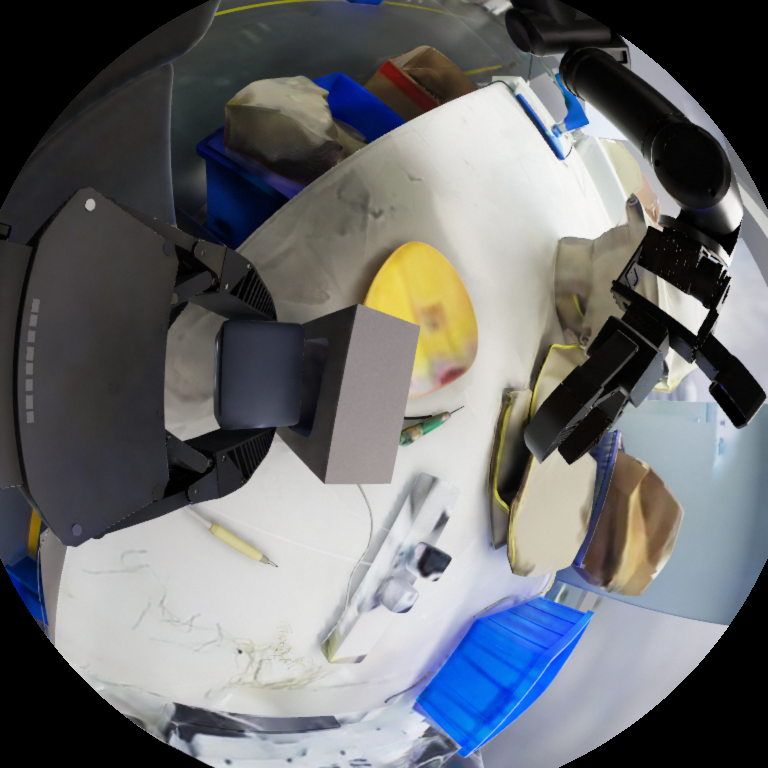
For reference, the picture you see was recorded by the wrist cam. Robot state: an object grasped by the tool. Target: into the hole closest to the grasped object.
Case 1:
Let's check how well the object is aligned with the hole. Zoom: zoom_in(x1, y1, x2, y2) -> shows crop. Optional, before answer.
zoom_in(170, 260, 420, 510)
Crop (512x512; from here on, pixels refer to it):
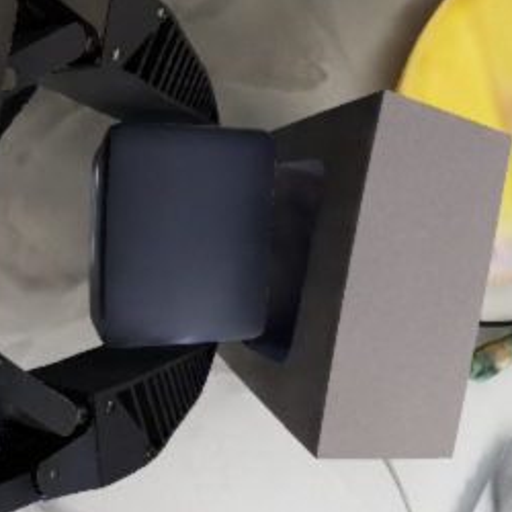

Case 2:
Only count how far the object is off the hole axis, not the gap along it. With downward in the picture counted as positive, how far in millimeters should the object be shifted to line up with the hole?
+5.5 mm

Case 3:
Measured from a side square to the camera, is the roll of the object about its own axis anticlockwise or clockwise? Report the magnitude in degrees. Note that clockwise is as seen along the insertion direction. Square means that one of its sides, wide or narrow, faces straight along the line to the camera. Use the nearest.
4 degrees clockwise

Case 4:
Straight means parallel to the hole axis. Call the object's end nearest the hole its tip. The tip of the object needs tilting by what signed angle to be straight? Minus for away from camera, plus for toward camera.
+4°

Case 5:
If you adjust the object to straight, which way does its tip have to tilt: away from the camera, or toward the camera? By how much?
Toward the camera, 4 degrees

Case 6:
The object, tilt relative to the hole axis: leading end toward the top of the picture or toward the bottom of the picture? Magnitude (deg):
9 degrees up
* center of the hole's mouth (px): (276, 258)
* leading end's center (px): (244, 234)
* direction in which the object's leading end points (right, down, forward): [0.80, 0.01, 0.60]
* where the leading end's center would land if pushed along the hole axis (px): (279, 241)
